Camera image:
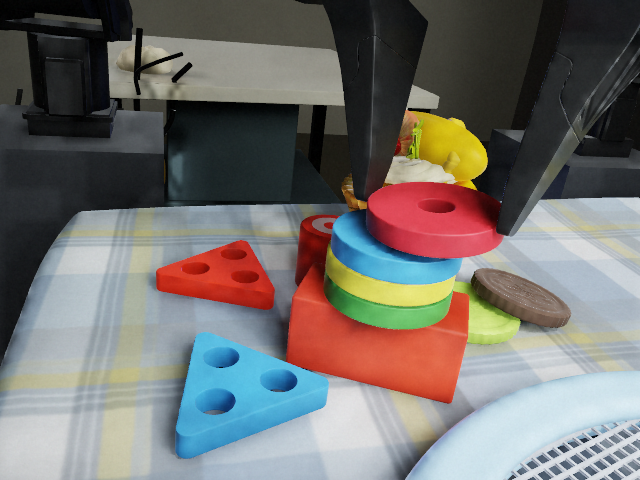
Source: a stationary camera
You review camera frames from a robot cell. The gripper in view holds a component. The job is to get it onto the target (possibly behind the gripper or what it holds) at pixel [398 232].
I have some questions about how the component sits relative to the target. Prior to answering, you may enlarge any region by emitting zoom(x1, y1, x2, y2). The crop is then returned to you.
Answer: zoom(270, 10, 620, 360)
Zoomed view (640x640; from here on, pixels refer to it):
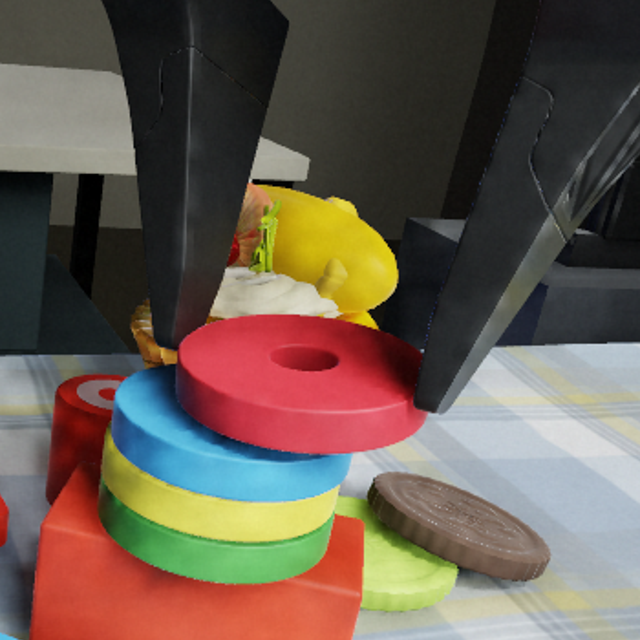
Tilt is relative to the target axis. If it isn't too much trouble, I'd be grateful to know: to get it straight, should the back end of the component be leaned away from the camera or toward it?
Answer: Away
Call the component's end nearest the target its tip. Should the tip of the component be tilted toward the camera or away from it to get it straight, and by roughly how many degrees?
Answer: Toward the camera, 3°
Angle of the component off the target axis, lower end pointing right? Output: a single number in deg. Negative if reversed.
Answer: 4
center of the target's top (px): [235, 406]
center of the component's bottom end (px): [298, 397]
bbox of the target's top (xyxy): [114, 361, 357, 460]
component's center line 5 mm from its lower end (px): [301, 371]
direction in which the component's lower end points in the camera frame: [-0.02, 0.90, 0.44]
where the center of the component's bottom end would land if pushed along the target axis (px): [294, 418]
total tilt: 5°
